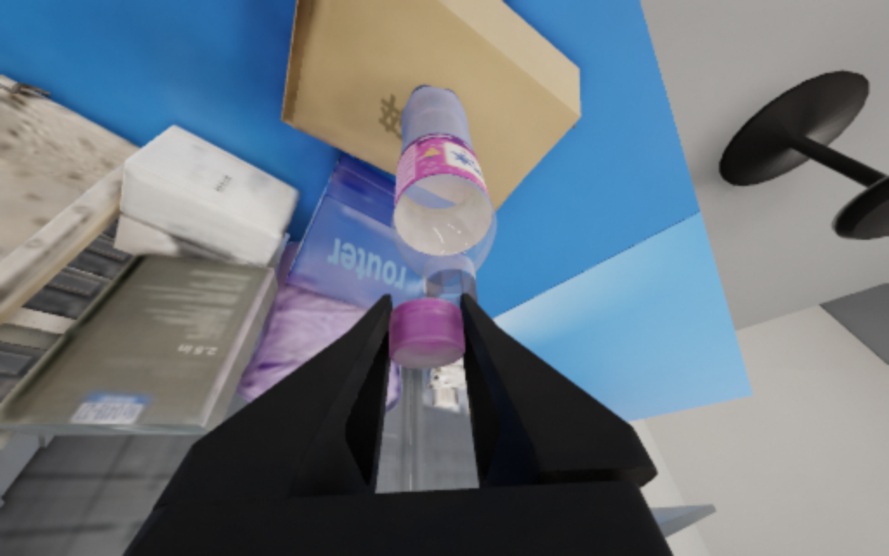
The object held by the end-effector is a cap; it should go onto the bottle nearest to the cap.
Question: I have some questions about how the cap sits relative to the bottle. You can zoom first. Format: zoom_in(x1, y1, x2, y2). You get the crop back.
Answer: zoom_in(320, 220, 500, 400)
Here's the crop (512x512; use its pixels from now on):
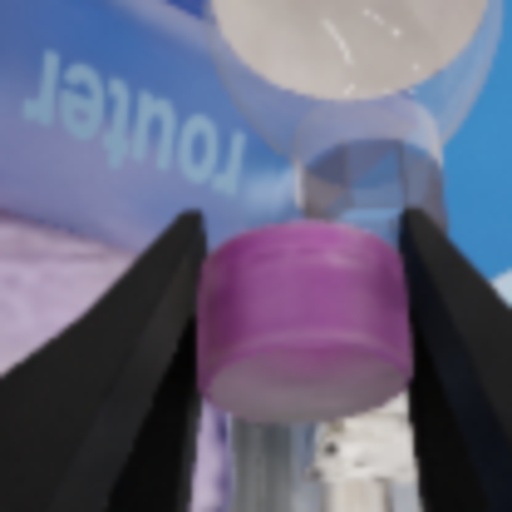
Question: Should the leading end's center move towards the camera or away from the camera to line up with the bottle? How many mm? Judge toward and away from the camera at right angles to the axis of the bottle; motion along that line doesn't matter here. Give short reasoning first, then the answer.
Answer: Leading end at (302, 277), bottle at (375, 247)
Gap along the axis ≈ 8.6 mm
Pushed straight on, it lands at (301, 229)
Its miss has a component of 23.2 px towards the camera
Scale that way ≈ 3.65 px/mm
Offset = 23.2 / 3.65 = 6.4 mm
=> Away, 6.4 mm
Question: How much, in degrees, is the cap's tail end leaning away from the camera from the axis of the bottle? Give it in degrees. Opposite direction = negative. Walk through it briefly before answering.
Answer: Leading end at (302, 277)
10 mm back along its center line: (304, 340)
If it were straight, that would be at (304, 339)
The difference has a component of 1.4 px away from the camera
At about 3.45 px/mm, that's 1.4 / 3.45 = 0.4 mm
Its tail end leans asin(0.4 / 10) = 2° that way, so its leading end points towards the camera
=> 2
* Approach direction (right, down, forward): [-0.07, -0.76, 0.64]
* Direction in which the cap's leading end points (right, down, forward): [-0.07, -0.79, 0.61]
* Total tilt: 2°
